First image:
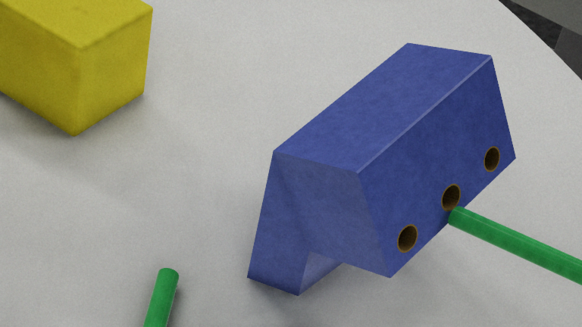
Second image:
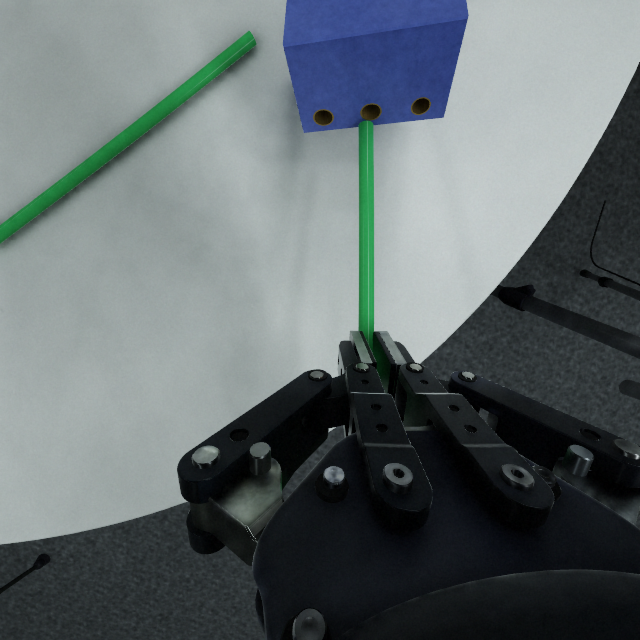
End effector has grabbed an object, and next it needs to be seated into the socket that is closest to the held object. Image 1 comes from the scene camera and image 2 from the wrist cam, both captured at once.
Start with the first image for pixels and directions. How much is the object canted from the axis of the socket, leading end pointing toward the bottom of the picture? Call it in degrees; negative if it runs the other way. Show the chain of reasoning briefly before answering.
Leading end at (455, 215)
50 mm back along its center line: (567, 267)
If it were straight, that would be at (566, 246)
The difference has a component of 20.8 px toward the bottom of the picture
At about 2.82 px/mm, that's 20.8 / 2.82 = 7.4 mm
Its rear end leans asin(7.4 / 50) = 9° that way, so its leading end points toward the top of the picture
Answer: -9
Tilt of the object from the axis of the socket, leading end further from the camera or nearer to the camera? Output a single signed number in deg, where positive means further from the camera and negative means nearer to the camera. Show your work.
If it were straight, the object would be seen about 54° from end-on
It's seen about 61° from end-on
Its rear end leans 61 - 54 = 7° further from the camera, so its leading end points nearer to the camera
Answer: -7
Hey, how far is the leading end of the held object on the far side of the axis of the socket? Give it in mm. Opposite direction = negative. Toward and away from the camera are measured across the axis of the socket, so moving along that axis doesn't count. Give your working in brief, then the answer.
The first image: leading end at (455, 215), socket at (451, 197)
The second image: leading end at (365, 125), socket at (370, 112)
Let g be the gap along the axis, d the offset away from the first image's camera, and s the offset downward in the first image
s ≈ 6.3 mm
In the first image it looks 3.3 mm out along the axis: 0.8 g + 0.6 d - 0.01 s = 3.3
In the second image it looks -3.0 mm across the axis (right is positive): 0.7 d - 0.71 s = -3.0
Solving: g = 2.6 mm, d = 2.1 mm
Answer: +2.1
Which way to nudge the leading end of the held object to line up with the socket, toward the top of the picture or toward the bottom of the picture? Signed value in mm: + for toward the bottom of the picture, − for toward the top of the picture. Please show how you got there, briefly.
Leading end at (455, 215), socket at (451, 197)
Gap along the axis ≈ 2.5 mm
Pushed straight in, it lands at (450, 214)
Its miss has a component of 16.5 px toward the bottom of the picture
Scale that way ≈ 2.61 px/mm
Offset = 16.5 / 2.61 = 6.3 mm
Answer: -6.3
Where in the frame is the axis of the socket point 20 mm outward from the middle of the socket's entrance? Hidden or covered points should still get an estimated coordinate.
(493, 208)
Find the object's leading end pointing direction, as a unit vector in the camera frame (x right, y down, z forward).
[-0.71, -0.34, 0.61]
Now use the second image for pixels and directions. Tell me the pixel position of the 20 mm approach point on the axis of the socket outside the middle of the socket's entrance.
(371, 140)
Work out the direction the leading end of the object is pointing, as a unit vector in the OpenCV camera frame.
[0.02, -0.99, 0.11]
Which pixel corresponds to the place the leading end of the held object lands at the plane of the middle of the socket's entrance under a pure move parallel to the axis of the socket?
(365, 122)
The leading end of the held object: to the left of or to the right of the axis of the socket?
left
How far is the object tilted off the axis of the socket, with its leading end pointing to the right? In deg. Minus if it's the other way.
+1
